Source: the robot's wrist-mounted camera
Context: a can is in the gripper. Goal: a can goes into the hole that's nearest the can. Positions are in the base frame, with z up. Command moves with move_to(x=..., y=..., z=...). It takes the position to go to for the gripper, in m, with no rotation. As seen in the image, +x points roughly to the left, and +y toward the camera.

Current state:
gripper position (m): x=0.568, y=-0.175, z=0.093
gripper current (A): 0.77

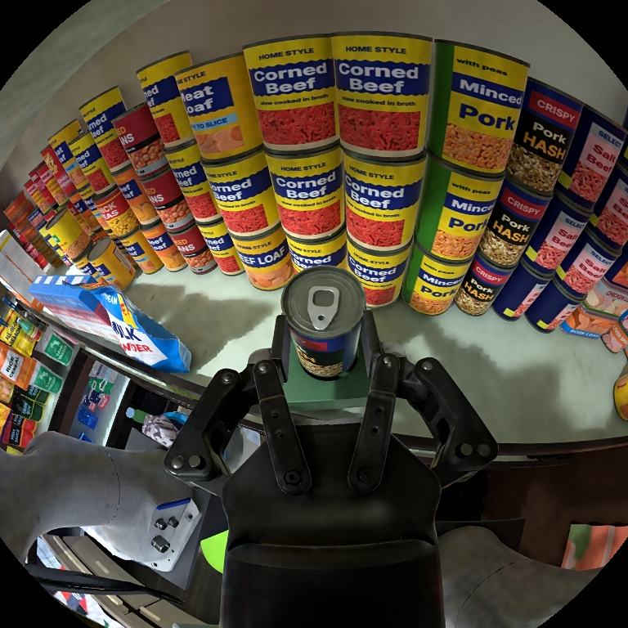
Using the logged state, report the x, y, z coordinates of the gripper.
x=0.568, y=-0.175, z=0.093

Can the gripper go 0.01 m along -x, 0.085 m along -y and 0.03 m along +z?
move_to(x=0.558, y=-0.260, z=0.123)

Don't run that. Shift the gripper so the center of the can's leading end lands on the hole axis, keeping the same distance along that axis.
move_to(x=0.567, y=-0.175, z=0.093)
